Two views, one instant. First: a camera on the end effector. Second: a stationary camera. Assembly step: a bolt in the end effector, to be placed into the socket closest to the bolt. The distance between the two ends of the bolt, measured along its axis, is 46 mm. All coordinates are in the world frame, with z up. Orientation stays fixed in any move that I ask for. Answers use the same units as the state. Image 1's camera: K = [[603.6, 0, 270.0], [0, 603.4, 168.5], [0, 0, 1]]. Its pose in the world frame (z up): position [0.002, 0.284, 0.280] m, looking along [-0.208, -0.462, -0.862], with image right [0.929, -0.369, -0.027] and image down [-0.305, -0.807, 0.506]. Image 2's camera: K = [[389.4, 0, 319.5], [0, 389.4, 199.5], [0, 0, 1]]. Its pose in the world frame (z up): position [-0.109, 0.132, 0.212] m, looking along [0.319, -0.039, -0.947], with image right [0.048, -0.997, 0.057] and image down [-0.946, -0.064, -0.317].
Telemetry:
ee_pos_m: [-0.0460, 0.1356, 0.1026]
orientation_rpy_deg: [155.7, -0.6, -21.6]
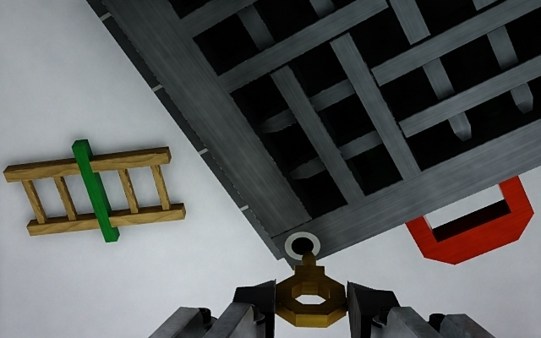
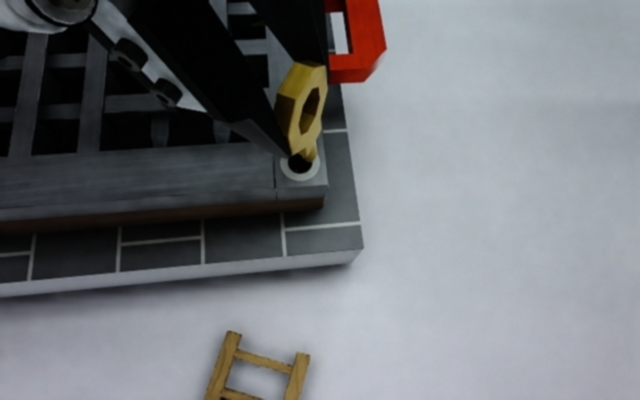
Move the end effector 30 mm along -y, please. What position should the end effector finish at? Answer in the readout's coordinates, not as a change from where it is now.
[-0.0460, 0.1056, 0.1026]
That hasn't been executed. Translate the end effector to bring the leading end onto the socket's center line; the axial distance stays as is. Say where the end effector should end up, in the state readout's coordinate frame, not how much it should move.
[-0.0473, 0.1393, 0.1026]
